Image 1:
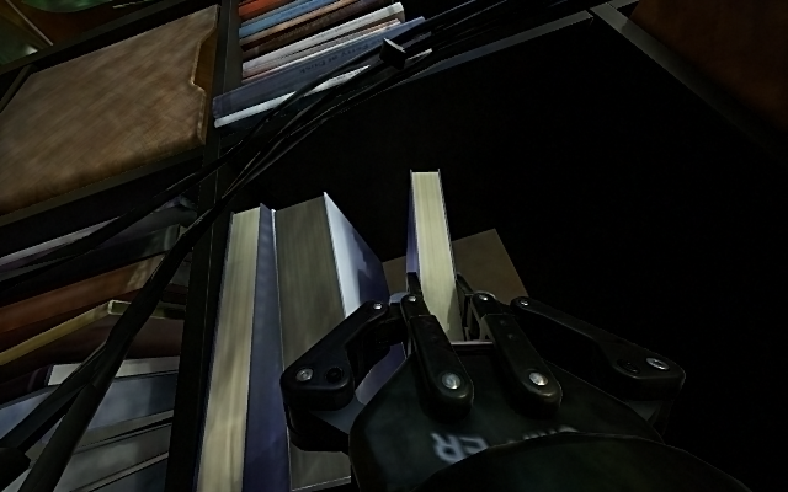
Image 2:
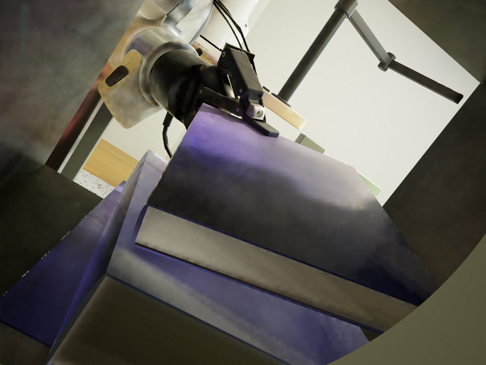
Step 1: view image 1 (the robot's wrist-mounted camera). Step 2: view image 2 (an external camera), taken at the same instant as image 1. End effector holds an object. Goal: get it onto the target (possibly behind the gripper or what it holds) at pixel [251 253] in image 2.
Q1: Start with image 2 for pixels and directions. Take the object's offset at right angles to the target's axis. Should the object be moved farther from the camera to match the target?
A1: No

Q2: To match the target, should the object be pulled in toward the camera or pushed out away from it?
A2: Pulled in

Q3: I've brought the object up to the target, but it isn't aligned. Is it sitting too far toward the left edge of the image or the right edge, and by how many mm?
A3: The left edge, 7 mm

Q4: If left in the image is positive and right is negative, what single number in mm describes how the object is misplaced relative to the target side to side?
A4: +7 mm

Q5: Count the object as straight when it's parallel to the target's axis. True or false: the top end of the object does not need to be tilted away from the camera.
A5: False

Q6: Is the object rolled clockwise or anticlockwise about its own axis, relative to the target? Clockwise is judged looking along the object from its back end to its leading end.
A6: Clockwise

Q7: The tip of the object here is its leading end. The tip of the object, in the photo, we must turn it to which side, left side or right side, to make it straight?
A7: left

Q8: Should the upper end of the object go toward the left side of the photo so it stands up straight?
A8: No
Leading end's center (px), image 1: (411, 302)
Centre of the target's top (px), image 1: (380, 313)
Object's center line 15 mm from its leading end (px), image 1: (424, 302)
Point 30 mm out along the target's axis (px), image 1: (404, 306)
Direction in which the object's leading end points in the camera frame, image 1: [-1.00, 0.03, 0.02]
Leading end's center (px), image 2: (277, 203)
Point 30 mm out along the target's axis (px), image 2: (275, 221)
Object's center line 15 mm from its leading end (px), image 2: (285, 187)
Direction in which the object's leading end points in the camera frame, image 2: [-0.39, 0.85, 0.35]
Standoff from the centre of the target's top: 40 mm
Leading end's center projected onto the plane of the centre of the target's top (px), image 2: (247, 243)
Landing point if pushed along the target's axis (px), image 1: (376, 312)

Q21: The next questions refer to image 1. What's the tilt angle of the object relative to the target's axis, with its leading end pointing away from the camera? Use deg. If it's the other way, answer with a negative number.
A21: -6.6

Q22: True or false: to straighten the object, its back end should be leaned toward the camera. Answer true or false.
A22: true
